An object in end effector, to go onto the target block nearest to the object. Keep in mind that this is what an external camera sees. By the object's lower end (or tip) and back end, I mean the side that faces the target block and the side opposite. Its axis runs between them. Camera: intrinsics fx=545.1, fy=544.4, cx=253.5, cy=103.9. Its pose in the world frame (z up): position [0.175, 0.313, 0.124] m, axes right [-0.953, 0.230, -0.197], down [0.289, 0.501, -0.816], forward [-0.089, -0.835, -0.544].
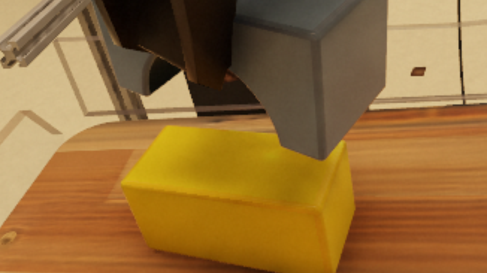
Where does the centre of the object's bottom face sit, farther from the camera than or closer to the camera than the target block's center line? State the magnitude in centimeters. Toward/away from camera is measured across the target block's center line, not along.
closer, 0.90 cm
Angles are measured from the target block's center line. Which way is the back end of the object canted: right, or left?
It's canted right.
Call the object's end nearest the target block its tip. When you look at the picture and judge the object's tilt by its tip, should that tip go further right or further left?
The tip should go further right.
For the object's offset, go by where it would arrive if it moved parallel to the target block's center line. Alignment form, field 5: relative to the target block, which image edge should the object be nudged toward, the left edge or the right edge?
Left edge
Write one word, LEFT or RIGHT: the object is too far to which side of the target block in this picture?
RIGHT
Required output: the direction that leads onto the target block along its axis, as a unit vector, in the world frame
[0.00, 0.00, -1.00]
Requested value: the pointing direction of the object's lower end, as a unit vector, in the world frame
[0.06, -0.07, -1.00]
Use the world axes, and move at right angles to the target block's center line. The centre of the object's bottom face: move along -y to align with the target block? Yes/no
yes
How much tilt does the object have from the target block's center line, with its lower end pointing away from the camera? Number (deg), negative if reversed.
+4
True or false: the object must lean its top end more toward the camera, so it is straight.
False
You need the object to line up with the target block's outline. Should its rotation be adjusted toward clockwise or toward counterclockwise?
It should be adjusted toward counterclockwise.
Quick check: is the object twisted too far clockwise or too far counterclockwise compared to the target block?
clockwise
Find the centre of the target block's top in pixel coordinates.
[230, 160]
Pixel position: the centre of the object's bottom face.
[245, 88]
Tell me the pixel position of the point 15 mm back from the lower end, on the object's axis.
[237, 34]
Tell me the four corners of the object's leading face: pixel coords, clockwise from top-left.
[117, 88], [191, 35], [387, 87], [324, 165]
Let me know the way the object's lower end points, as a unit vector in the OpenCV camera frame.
[0.12, 0.80, 0.59]
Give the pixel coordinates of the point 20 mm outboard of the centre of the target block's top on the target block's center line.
[213, 102]
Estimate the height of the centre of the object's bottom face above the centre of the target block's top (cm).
2.70 cm
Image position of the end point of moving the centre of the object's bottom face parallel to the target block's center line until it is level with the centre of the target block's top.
[266, 171]
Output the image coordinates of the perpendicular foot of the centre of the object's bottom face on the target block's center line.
[207, 79]
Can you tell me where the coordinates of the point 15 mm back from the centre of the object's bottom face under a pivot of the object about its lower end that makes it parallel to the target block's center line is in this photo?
[232, 33]
